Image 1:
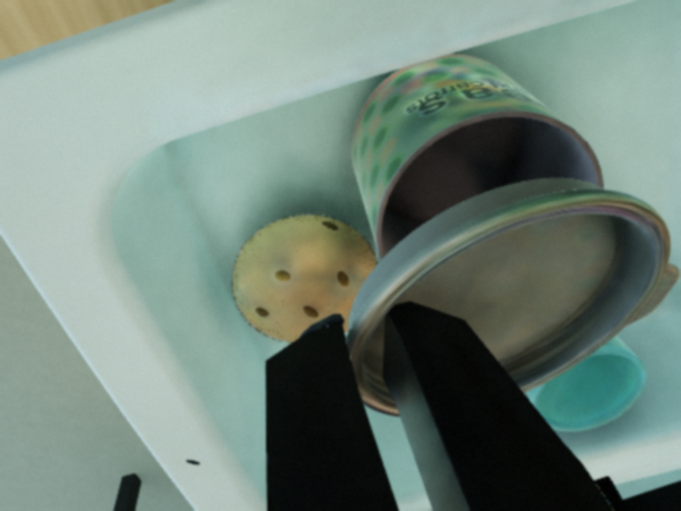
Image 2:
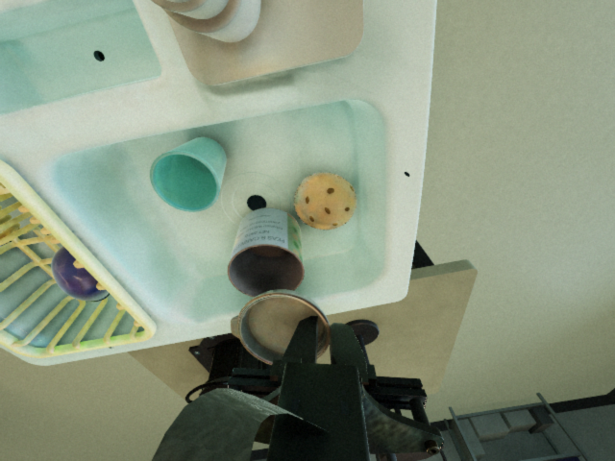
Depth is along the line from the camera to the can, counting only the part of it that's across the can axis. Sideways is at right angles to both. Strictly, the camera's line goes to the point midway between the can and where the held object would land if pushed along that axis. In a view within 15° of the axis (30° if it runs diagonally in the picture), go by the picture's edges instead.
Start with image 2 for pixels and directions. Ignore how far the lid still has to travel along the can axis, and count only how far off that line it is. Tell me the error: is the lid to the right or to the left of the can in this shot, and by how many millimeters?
To the right, 15.5 millimeters

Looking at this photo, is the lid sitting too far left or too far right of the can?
It's sitting too far right.

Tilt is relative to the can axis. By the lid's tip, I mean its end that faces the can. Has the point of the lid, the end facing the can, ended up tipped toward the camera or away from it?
Away from it

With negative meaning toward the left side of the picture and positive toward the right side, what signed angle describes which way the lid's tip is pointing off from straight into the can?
+11°

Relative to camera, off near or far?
Far
